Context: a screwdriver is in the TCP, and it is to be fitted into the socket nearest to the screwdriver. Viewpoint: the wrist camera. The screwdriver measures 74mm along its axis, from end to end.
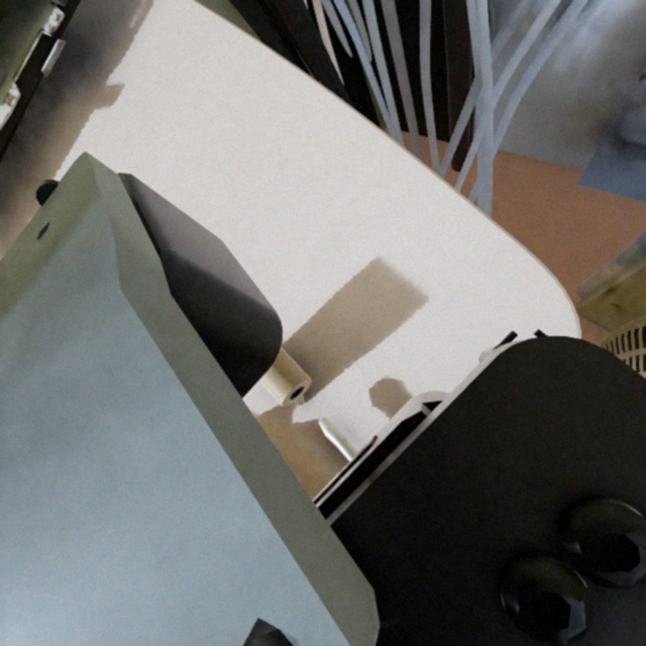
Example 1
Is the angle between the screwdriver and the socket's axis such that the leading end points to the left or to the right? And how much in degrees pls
right, 0.6 deg
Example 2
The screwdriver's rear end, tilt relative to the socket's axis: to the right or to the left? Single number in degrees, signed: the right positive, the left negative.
-0.6
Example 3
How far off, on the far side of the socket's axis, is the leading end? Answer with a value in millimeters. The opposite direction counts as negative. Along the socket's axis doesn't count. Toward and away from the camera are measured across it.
7.2
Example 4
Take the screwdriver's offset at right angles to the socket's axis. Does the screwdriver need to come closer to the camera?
Yes.
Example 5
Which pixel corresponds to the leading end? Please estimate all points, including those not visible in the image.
(321, 420)
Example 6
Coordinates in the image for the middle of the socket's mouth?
(297, 393)
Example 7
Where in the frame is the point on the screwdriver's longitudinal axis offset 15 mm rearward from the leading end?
(350, 452)
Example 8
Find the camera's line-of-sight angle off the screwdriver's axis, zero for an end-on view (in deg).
79.2 deg
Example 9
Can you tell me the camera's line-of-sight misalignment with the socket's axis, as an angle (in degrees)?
73.8 deg
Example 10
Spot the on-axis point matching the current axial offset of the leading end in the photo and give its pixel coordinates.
(318, 417)
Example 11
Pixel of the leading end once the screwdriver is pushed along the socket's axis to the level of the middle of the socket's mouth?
(300, 396)
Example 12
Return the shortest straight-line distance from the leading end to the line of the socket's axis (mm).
7.2 mm
